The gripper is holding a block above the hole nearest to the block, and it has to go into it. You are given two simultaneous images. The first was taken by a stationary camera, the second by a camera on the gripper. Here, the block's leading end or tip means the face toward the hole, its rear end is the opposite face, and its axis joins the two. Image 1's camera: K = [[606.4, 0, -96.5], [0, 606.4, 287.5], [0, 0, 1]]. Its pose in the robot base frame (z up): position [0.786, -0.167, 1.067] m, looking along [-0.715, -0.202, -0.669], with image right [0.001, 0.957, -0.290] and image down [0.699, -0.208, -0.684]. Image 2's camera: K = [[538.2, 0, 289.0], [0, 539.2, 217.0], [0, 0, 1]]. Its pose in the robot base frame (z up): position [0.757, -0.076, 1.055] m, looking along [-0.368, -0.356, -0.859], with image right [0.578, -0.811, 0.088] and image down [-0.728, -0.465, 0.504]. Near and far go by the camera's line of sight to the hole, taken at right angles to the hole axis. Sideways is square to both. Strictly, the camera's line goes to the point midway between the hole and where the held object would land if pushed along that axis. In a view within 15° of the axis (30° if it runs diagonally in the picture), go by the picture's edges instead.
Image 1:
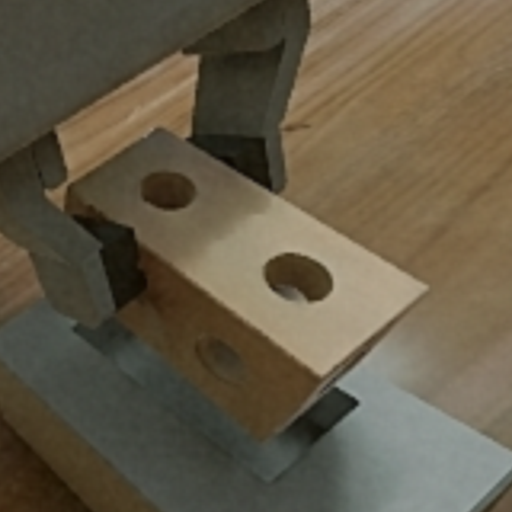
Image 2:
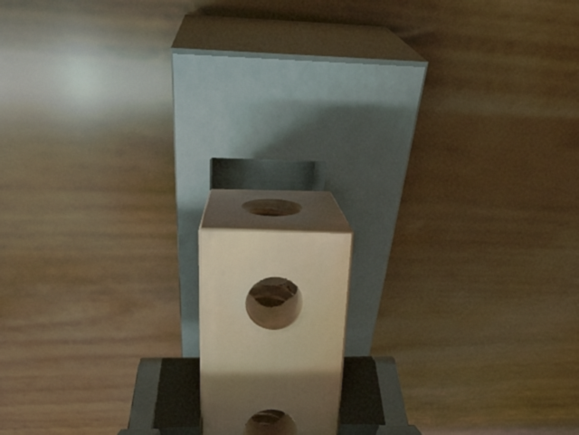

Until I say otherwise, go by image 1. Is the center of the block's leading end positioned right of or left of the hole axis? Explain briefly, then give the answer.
Leading end at [192, 312], hole at [198, 360]
Gap along the axis ≈ 17.7 mm
Pushed straight in, it lands at [190, 357]
Its miss has a component of 7.5 px left
Scale that way ≈ 4.32 px/mm
Offset = 7.5 / 4.32 = 1.7 mm
So: Left
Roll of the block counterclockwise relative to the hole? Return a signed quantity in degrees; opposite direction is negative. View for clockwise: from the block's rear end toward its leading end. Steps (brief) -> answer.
Across its leading end, its midline runs from [98, 238] to [311, 405]
Matched to the hole, that would run from [100, 237] to [309, 407]
So it's rolled about 1° counterclockwise
So: 1
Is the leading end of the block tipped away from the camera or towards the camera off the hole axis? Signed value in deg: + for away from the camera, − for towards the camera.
7
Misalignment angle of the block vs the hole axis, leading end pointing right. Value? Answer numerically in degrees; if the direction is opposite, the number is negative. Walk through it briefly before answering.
Leading end at [192, 312]
30 mm back along its center line: [228, 230]
If it were straight, that would be at [196, 216]
The difference has a component of 31.8 px right
At about 5.54 px/mm, that's 31.8 / 5.54 = 5.7 mm
Its rear end leans asin(5.7 / 30) = 11° that way, so its leading end points left
So: -11
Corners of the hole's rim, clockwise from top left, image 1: [69, 328], [147, 272], [362, 402], [268, 483]
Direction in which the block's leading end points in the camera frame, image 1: [0.15, 0.57, 0.81]
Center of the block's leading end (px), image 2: [267, 304]
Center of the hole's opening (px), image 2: [263, 259]
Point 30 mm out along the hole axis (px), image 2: [269, 331]
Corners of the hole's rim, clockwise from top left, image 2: [209, 157], [327, 161], [305, 340], [209, 340]
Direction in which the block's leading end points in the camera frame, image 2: [-0.07, -0.30, 0.95]
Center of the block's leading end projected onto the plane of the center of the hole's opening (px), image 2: [264, 264]
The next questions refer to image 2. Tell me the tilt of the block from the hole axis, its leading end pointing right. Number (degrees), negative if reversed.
0
